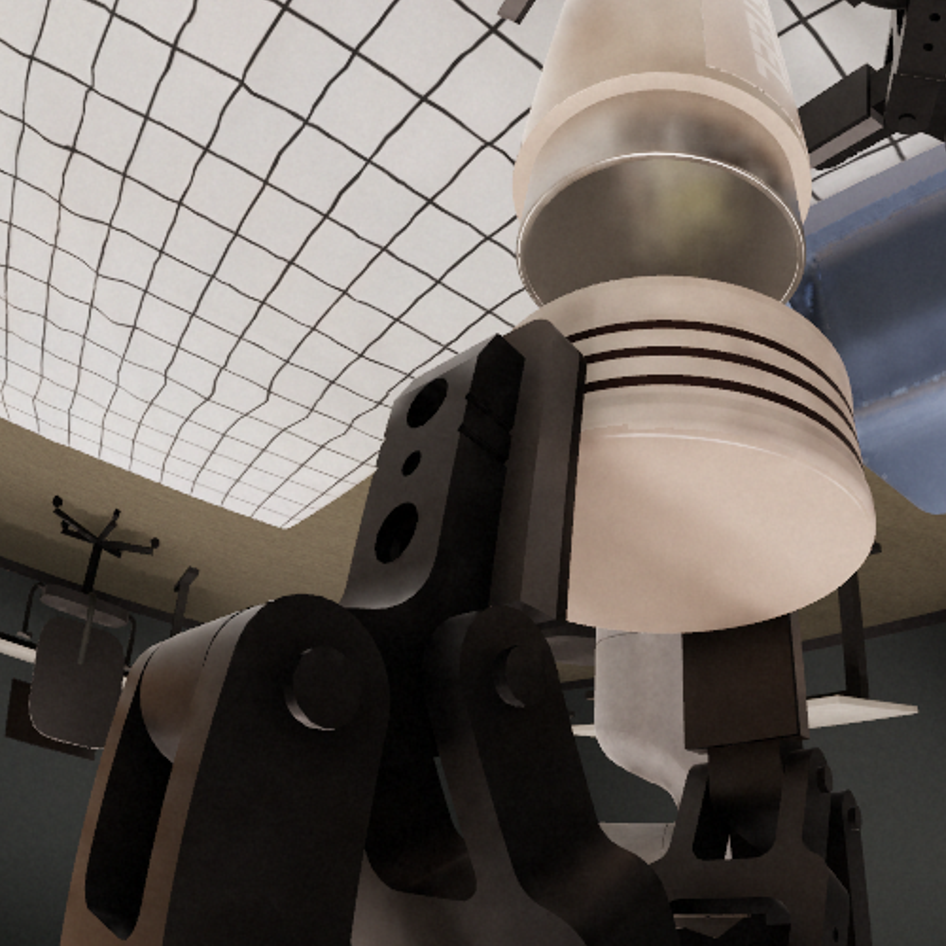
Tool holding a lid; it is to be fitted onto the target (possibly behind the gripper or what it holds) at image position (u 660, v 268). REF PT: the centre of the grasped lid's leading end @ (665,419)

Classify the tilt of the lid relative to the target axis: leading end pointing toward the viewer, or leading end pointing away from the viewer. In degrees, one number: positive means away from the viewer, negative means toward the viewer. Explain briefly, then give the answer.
If it were straight, the lid would be seen about 59° from end-on
It's seen about 51° from end-on
Its tail end leans 59 - 51 = 8° toward the viewer, so its leading end points away from the viewer
Answer: 8
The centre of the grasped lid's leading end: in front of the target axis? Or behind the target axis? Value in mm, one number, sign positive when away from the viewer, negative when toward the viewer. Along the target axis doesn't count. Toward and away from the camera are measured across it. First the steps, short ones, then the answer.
Leading end at (665,419), target at (660,268)
Gap along the axis ≈ 30.3 mm
Pushed straight on, it lands at (665,288)
Its miss has a component of 19.6 px away from the viewer
Scale that way ≈ 3.52 px/mm
Offset = 19.6 / 3.52 = 5.6 mm
Answer: 5.6
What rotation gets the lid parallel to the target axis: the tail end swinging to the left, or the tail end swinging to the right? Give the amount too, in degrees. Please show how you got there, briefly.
Leading end at (665,419)
20 mm back along its center line: (665,521)
If it were straight, that would be at (665,528)
The difference has a component of 0.6 px to the left
At about 6.42 px/mm, that's 0.6 / 6.42 = 0.1 mm
Its tail end leans asin(0.1 / 20) = 0° that way
Answer: 0°
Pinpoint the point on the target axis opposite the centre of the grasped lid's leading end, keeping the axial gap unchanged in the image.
(659,402)
